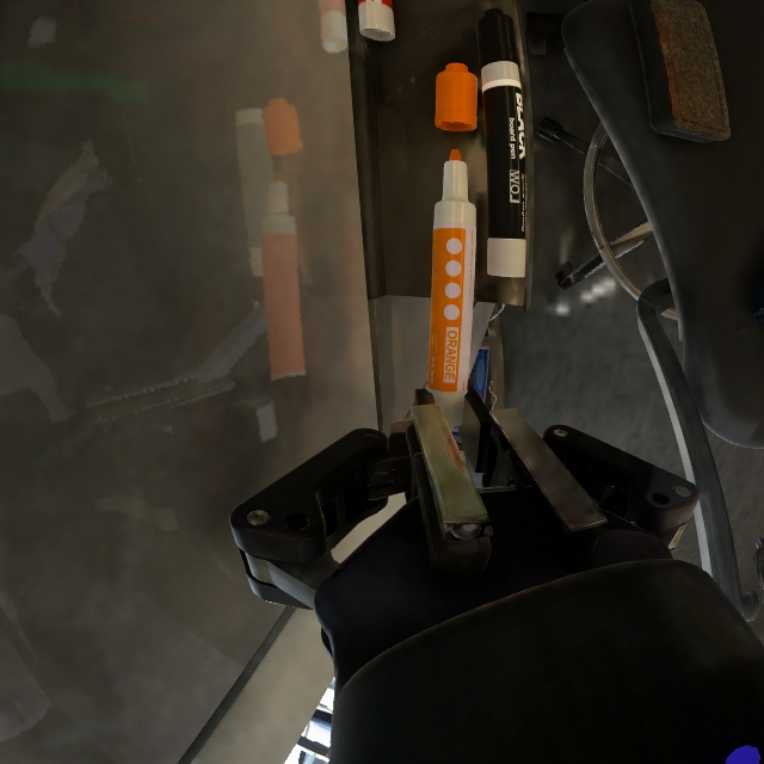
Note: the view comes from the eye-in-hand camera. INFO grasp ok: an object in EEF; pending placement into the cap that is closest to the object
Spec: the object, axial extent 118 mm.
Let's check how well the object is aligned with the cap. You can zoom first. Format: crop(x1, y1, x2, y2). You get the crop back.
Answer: crop(380, 60, 540, 220)
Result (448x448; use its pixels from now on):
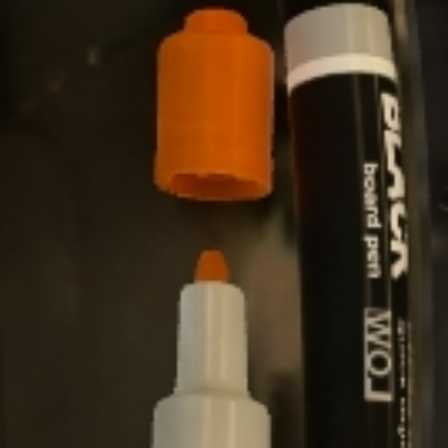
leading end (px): [212, 252]
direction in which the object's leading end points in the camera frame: [0.03, -0.97, -0.24]
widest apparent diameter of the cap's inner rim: 90 px
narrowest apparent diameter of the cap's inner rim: 22 px

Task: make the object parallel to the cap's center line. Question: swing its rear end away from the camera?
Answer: yes

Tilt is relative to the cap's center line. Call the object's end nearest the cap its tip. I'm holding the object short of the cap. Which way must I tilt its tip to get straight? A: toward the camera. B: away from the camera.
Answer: A
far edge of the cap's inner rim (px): [212, 198]
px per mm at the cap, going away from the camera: 1.6
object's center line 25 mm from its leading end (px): [211, 408]

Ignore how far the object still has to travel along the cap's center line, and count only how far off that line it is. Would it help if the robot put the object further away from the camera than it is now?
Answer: Yes

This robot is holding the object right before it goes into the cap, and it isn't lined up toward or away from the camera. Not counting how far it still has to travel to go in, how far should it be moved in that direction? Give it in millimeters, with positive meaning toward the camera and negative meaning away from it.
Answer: -7.0 mm
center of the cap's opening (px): [212, 187]
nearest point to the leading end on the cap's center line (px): [210, 260]
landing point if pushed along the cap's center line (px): [214, 176]

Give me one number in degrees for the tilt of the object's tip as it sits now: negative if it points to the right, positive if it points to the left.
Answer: +2.0°

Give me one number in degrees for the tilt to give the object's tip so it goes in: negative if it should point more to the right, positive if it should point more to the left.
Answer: -2.0°
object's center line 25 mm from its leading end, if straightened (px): [205, 412]
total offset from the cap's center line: 7.1 mm
